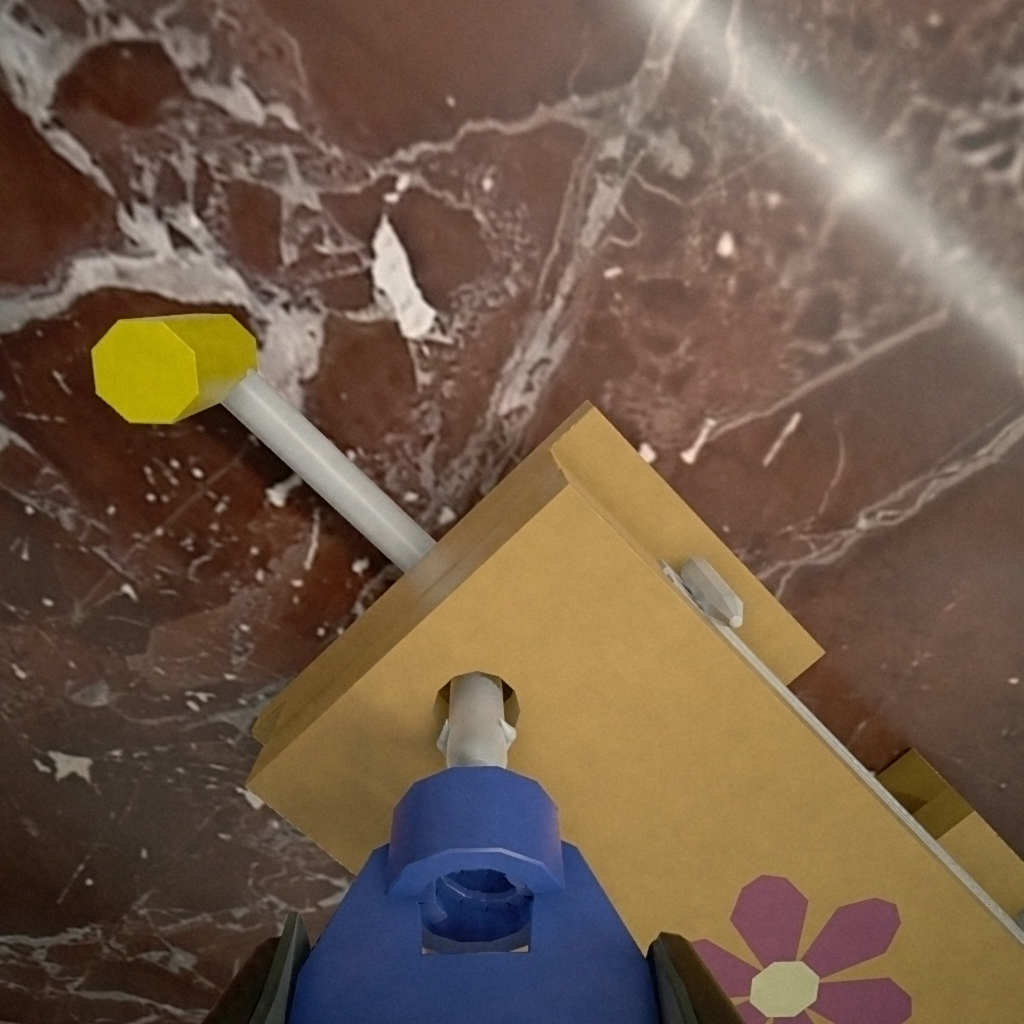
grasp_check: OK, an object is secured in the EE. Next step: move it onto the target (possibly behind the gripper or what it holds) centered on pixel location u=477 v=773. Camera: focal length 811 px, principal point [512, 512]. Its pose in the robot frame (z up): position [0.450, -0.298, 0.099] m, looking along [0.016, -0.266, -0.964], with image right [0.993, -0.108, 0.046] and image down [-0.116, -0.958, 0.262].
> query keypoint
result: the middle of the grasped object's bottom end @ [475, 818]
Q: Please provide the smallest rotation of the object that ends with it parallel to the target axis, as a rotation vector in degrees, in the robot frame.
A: [-16, 2, 0]
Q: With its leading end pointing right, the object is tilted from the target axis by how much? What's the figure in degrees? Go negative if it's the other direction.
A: 0.5
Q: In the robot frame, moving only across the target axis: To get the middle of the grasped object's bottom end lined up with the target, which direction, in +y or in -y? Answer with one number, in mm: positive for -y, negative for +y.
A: 3
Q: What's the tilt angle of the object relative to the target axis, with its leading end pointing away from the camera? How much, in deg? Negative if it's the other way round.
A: -16.2
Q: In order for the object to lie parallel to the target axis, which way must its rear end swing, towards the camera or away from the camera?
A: Towards
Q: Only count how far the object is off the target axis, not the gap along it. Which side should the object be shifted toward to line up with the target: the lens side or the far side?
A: the far side
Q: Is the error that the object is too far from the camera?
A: No
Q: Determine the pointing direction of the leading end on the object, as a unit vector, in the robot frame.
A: [0.04, 0.28, -0.96]
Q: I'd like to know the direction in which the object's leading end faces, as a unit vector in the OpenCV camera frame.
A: [-0.03, -0.52, 0.85]
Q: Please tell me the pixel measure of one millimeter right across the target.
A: 6.7
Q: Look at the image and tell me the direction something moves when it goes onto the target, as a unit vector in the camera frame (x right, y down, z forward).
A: [-0.05, -0.26, 0.96]
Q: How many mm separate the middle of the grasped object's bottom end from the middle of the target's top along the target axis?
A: 14 mm
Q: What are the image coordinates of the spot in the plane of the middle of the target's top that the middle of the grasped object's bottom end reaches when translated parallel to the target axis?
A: [475, 758]
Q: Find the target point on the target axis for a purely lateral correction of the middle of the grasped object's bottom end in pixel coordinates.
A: [477, 836]
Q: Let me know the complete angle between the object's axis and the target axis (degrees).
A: 16.3
